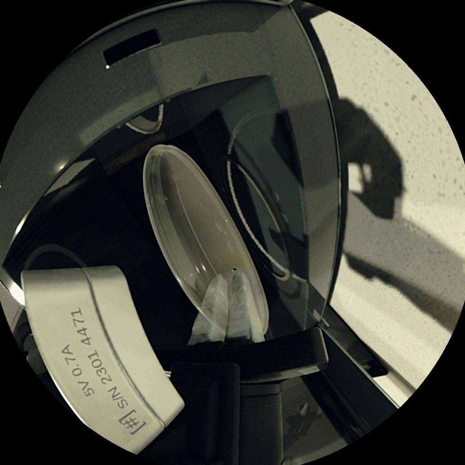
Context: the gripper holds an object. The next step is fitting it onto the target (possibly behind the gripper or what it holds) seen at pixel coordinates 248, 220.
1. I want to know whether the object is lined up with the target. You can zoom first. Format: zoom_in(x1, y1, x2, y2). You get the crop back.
zoom_in(130, 90, 390, 350)
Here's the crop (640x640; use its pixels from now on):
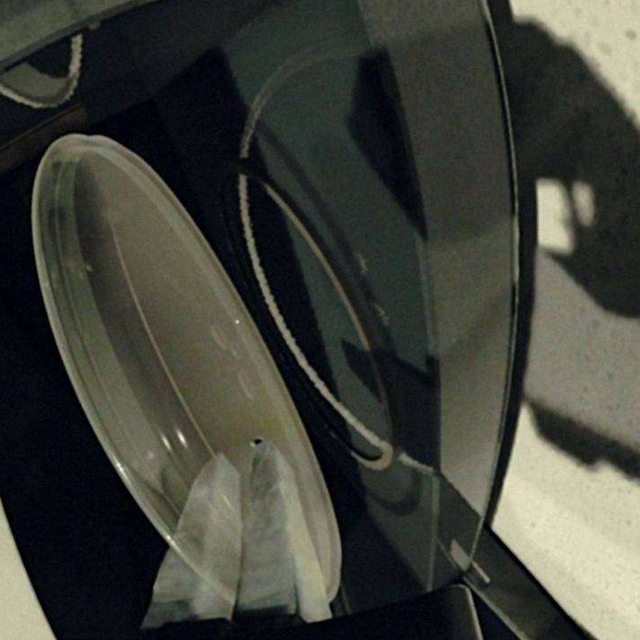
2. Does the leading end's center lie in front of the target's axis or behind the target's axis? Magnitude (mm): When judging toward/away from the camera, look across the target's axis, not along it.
Unclear from this view: probably between 3.0 mm in front and 9.0 mm behind. A closer look or another angle would help.
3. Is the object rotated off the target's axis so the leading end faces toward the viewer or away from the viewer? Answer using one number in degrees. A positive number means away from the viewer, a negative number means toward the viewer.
-13.4
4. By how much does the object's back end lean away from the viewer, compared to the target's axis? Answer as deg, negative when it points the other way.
13.4
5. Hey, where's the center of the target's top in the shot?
(292, 322)
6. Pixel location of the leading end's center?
(243, 352)
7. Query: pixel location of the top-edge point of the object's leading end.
(146, 162)
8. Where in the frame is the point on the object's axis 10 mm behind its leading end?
(227, 360)
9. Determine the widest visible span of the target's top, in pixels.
342
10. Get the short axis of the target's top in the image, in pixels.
85
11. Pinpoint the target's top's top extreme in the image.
(216, 182)
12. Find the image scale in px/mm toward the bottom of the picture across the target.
1.8
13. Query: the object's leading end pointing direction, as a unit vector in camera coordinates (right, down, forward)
[0.88, -0.45, -0.13]
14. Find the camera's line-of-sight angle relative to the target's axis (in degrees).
77.5
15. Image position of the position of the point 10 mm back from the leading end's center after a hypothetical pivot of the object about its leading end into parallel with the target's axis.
(227, 360)
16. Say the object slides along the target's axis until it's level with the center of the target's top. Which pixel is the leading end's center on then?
(293, 325)
